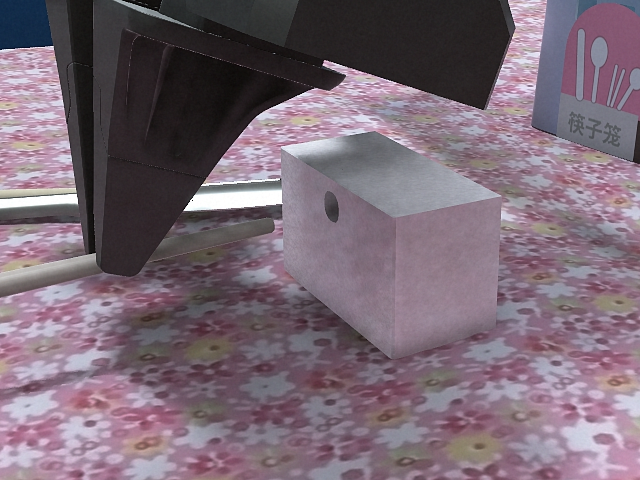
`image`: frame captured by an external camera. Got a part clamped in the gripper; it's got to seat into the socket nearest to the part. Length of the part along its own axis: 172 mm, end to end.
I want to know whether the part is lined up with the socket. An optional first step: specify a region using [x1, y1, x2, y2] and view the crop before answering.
[170, 90, 380, 300]
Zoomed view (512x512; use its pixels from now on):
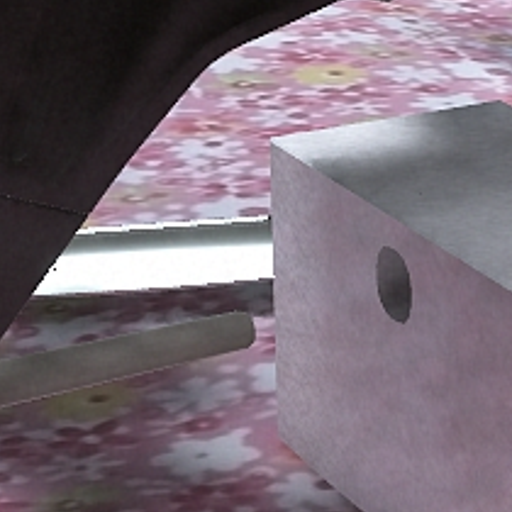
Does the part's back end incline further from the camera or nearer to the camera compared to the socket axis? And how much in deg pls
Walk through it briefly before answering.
If it were straight, the part would be seen about 68° from end-on
It's seen about 65° from end-on
Its back end leans 68 - 65 = 3° nearer to the camera, so its leading end points further from the camera
So: nearer, 3°
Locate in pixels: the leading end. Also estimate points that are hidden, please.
[248, 328]
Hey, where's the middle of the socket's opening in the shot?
[393, 284]
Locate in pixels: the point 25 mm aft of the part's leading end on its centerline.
[54, 371]
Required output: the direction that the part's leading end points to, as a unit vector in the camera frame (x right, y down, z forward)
[0.87, -0.20, 0.46]
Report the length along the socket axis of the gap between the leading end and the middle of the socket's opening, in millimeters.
18.3 mm
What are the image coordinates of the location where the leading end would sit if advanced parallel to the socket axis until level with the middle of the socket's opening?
[385, 301]
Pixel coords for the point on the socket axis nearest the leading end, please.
[255, 311]
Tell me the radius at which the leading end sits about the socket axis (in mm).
3.7 mm
